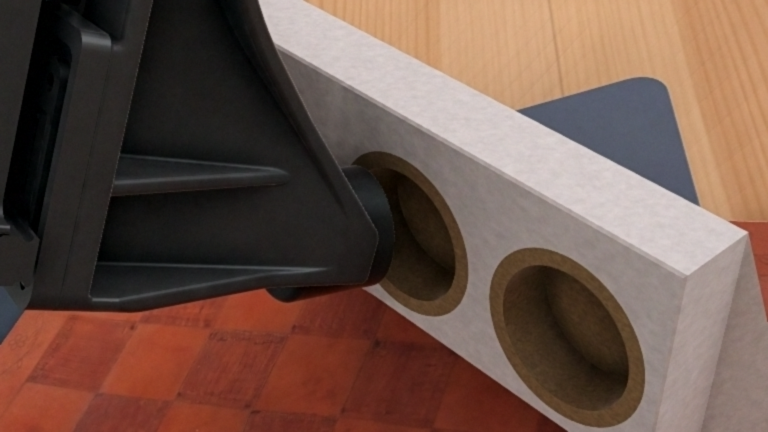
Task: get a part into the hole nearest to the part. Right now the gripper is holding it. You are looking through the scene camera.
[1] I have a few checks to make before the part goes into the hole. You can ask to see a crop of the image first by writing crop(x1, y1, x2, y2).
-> crop(200, 50, 540, 390)
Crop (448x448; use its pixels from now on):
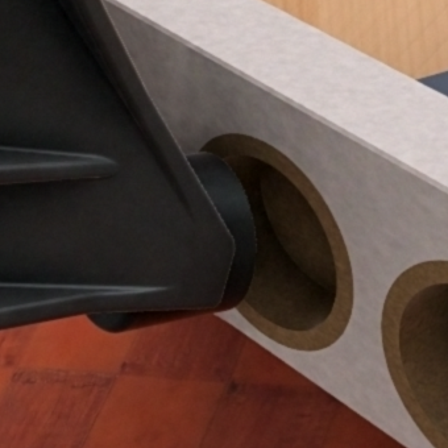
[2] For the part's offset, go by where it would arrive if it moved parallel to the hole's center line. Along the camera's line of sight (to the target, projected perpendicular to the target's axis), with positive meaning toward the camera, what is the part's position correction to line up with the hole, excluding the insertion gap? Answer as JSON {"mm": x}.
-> {"mm": 4}
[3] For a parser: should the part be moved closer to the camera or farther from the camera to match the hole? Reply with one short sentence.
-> It should be moved closer to the camera.
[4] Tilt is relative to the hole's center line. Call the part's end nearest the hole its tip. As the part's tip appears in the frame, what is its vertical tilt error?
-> Tip tilted down
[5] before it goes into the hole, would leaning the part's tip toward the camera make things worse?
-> yes
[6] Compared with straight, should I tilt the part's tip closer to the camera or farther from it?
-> Farther from the camera.
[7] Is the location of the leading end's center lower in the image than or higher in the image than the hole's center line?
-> Higher
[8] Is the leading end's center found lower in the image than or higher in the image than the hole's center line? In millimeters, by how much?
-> Higher, 7 mm
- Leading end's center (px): (214, 231)
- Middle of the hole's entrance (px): (267, 244)
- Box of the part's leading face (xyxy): [174, 151, 257, 310]
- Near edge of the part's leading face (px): (251, 208)
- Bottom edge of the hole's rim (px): (313, 328)
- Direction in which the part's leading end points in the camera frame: [0.85, -0.14, 0.51]
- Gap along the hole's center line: 6 mm
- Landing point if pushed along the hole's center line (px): (239, 217)
